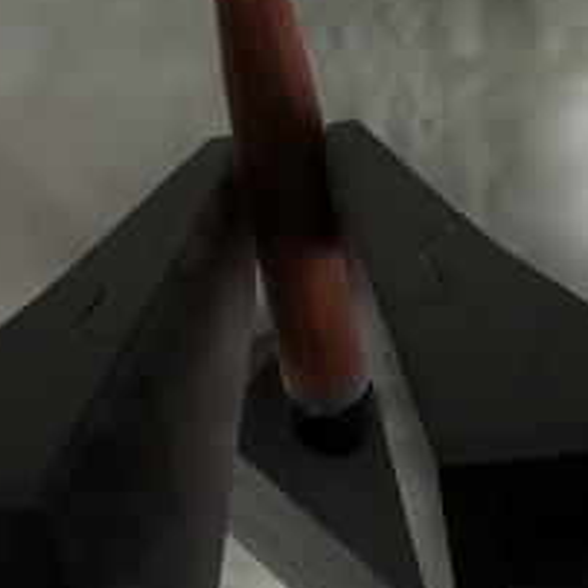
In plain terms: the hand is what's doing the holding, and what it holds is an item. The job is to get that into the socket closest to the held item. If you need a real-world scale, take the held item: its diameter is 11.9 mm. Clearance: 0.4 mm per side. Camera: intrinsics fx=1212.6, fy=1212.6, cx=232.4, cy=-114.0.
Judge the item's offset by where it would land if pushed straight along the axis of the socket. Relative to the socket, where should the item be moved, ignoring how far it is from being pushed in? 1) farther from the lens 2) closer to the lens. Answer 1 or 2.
2

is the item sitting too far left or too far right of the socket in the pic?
too far left

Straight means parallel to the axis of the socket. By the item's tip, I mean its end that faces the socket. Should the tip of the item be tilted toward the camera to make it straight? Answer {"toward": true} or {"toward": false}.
{"toward": false}

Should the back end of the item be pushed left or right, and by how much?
Right, 12°

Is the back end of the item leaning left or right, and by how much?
Left, 12°

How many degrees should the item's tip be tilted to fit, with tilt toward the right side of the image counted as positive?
-12°
